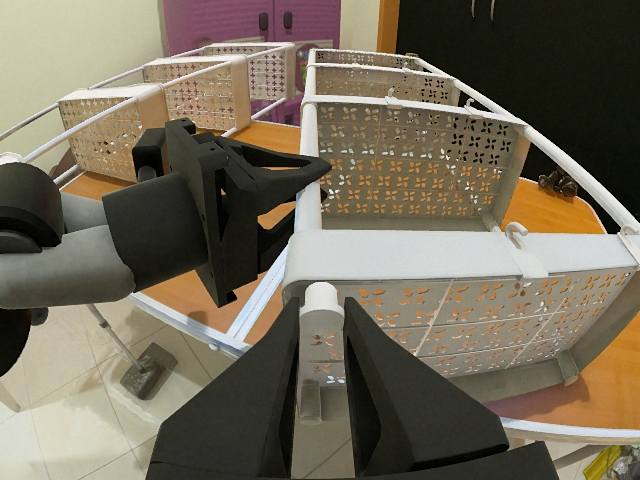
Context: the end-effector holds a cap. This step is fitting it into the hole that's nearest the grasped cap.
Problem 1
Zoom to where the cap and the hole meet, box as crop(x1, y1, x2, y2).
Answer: crop(250, 230, 380, 360)
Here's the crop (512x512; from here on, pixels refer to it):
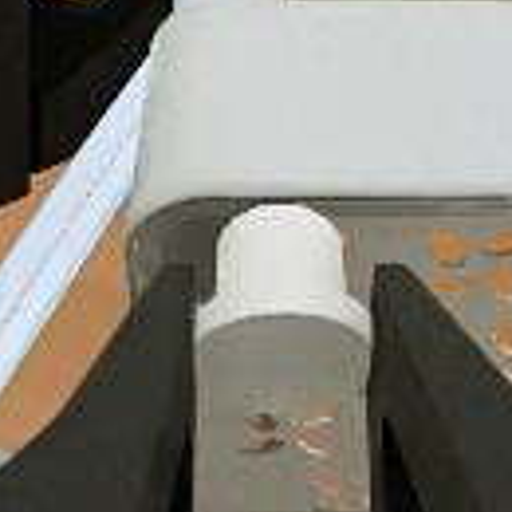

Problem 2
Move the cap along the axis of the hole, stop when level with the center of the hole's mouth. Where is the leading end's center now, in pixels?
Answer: (279, 222)

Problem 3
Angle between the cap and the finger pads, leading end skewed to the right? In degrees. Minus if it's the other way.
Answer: 0

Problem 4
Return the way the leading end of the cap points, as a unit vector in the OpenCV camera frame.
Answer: [-0.01, -0.67, 0.75]

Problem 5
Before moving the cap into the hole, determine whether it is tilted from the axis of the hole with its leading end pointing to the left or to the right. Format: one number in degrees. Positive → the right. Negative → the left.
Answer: 0

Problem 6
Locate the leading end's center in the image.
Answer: (279, 241)

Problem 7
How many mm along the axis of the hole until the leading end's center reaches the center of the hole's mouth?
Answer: 2.6 mm

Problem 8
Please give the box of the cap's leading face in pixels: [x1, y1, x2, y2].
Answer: [217, 200, 341, 278]

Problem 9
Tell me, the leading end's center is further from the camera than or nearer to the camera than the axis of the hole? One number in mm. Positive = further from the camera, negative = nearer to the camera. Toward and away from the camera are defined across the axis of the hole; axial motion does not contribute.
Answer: -6.0

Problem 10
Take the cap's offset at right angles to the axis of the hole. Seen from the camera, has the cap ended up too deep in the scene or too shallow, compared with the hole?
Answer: Too shallow

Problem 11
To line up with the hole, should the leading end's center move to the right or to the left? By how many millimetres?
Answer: 6.6 mm left

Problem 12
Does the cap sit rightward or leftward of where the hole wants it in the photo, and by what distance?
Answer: Rightward, 6.6 mm

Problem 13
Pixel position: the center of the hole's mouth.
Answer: (218, 257)

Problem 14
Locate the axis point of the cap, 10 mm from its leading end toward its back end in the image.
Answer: (281, 318)
